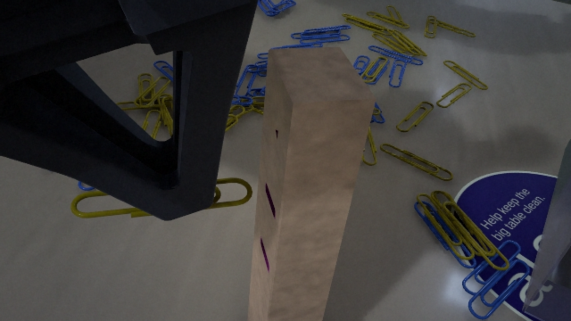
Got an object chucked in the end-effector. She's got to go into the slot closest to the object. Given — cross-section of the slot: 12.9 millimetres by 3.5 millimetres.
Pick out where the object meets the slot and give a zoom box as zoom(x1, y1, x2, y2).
zoom(200, 130, 300, 230)
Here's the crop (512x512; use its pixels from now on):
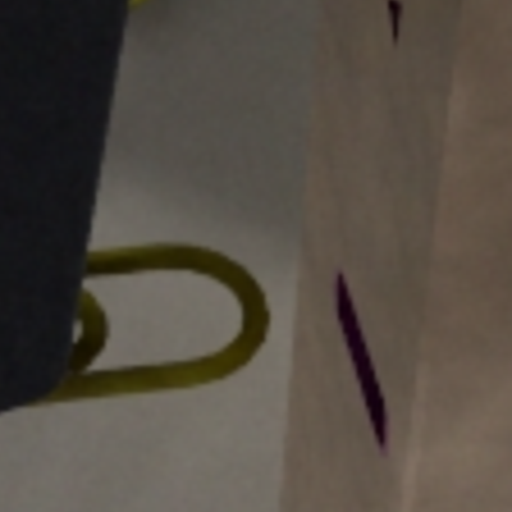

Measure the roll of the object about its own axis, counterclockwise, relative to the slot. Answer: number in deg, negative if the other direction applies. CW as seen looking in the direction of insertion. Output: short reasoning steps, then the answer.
Across its leading end, its midline runs from [254, 260] to [280, 350]
Matched to the slot, that would run from [254, 263] to [280, 346]
So it's rolled about 4° clockwise
Final answer: -4

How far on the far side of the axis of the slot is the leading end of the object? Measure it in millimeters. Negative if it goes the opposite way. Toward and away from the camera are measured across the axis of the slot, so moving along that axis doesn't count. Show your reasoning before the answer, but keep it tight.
Leading end at [267, 304], slot at [360, 357]
Gap along the axis ≈ 4.9 mm
Pushed straight in, it lands at [349, 296]
Its miss has a component of 5.4 px to the far side
Scale that way ≈ 3.54 px/mm
Offset = 5.4 / 3.54 = 1.5 mm
Final answer: 1.5

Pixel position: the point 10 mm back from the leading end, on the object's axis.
[96, 322]

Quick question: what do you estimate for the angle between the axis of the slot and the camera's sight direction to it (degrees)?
78°

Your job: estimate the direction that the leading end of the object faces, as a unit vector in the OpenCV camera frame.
[0.96, -0.09, 0.26]

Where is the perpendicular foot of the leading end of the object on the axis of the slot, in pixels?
[277, 366]

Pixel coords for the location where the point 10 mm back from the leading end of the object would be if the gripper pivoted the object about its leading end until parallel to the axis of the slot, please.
[95, 321]
